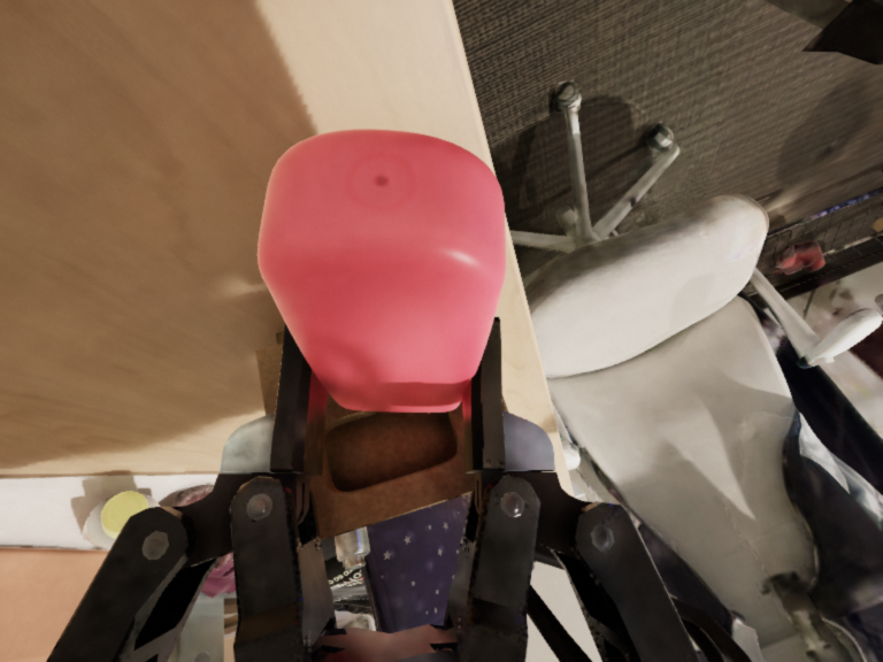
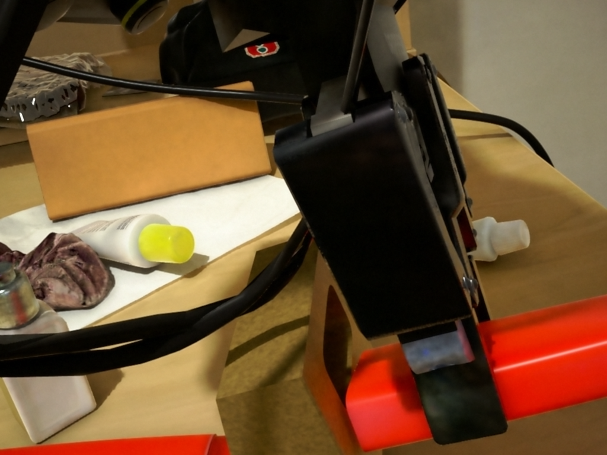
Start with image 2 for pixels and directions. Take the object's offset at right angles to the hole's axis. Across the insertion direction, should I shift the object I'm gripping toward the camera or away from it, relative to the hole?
I should shift it toward the camera.
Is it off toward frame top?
No
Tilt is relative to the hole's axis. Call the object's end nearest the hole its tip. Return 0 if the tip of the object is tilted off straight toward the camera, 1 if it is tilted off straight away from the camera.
1
